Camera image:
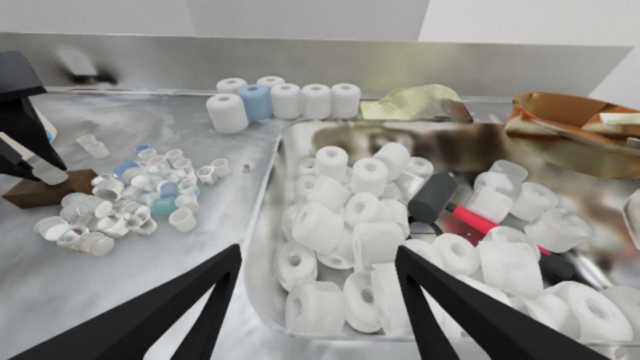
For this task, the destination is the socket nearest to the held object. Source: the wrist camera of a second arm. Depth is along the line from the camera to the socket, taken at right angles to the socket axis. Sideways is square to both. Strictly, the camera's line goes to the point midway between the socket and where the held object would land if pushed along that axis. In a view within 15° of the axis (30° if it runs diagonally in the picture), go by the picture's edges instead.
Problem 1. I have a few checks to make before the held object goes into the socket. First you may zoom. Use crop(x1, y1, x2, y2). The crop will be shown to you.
crop(10, 120, 110, 220)
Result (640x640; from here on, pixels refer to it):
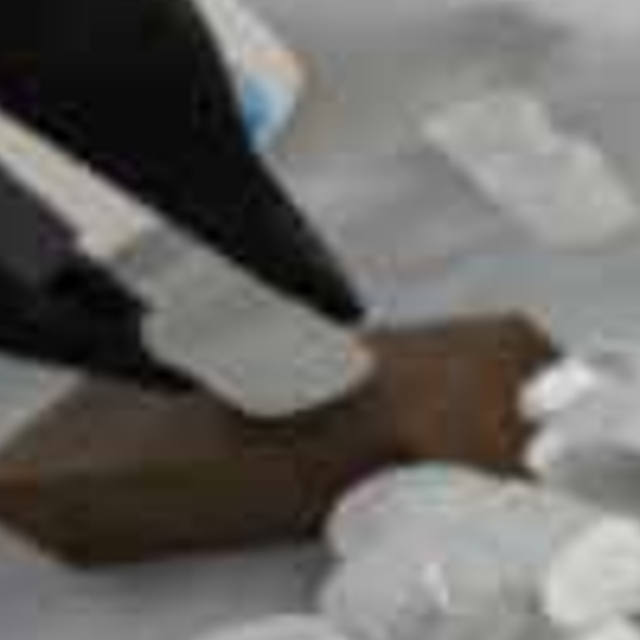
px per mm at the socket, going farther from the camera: 3.2
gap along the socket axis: 2.4 mm
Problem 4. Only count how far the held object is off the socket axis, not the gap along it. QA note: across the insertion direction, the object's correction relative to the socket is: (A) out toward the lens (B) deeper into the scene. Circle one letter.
B
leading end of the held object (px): [310, 381]
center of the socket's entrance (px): [302, 387]
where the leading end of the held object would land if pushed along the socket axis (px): [323, 391]
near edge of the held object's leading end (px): [334, 399]
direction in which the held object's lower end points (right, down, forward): [-0.05, 0.69, 0.72]
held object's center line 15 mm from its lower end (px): [228, 318]
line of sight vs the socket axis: 64.4°
